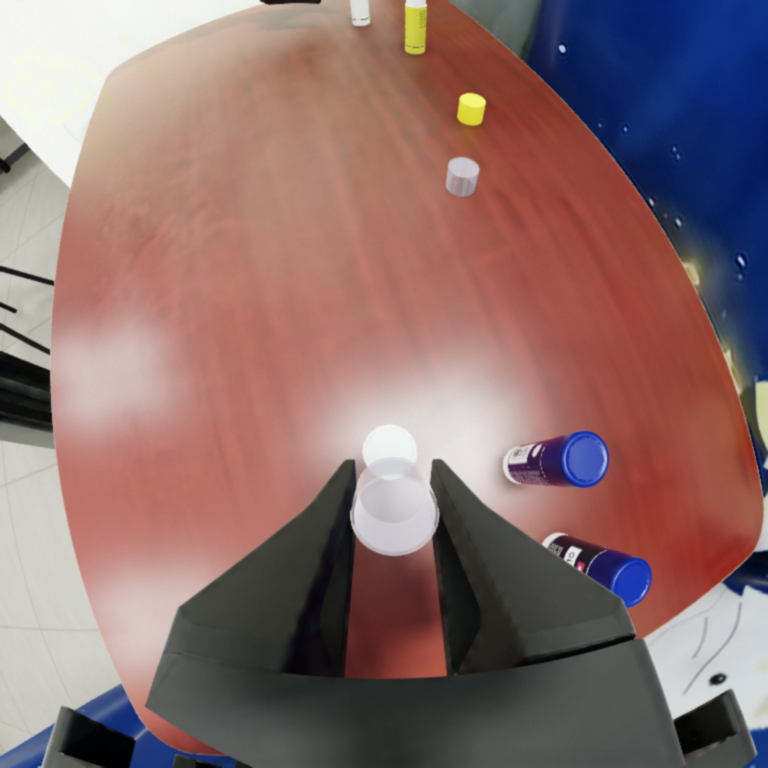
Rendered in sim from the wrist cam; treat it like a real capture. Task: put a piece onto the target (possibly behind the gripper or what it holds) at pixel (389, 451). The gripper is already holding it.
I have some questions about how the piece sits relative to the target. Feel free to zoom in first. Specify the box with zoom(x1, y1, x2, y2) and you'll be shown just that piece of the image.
zoom(260, 360, 480, 580)
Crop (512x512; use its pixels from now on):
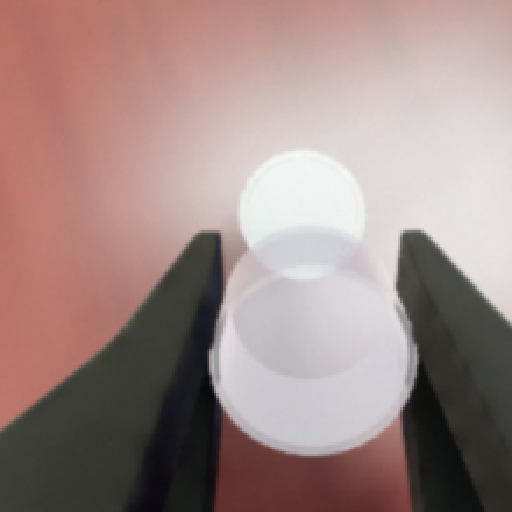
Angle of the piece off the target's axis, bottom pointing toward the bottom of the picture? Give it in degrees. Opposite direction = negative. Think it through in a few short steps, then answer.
Bottom at (309, 307)
20 mm back along its center line: (313, 352)
If it were straight, that would be at (307, 316)
The difference has a component of 37.2 px toward the bottom of the picture
At about 7.85 px/mm, that's 37.2 / 7.85 = 4.7 mm
Its top leans asin(4.7 / 20) = 14° that way, so its bottom points toward the top of the picture
=> -14
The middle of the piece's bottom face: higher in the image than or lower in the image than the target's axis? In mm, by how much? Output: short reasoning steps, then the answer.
Bottom at (309, 307), target at (301, 213)
Gap along the axis ≈ 25.3 mm
Pushed straight on, it lands at (311, 299)
Its miss has a component of 86.7 px toward the bottom of the picture
Scale that way ≈ 5.65 px/mm
Offset = 86.7 / 5.65 = 15.3 mm
=> Lower, 15.3 mm
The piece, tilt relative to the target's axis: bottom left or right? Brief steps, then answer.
Bottom at (309, 307)
20 mm back along its center line: (313, 352)
If it were straight, that would be at (307, 316)
The difference has a component of 5.2 px right
At about 8.01 px/mm, that's 5.2 / 8.01 = 0.6 mm
Its top leans asin(0.6 / 20) = 2° that way, so its bottom points left
=> Left
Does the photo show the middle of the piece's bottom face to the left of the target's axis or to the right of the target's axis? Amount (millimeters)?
Right, 1.6 mm
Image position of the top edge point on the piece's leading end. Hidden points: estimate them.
(309, 224)
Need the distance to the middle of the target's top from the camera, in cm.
15.8 cm
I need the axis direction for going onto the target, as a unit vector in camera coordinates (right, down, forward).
[0.03, 0.23, 0.97]
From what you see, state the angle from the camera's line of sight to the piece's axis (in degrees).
17°
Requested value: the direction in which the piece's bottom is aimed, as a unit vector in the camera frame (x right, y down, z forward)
[0.00, -0.01, 1.00]
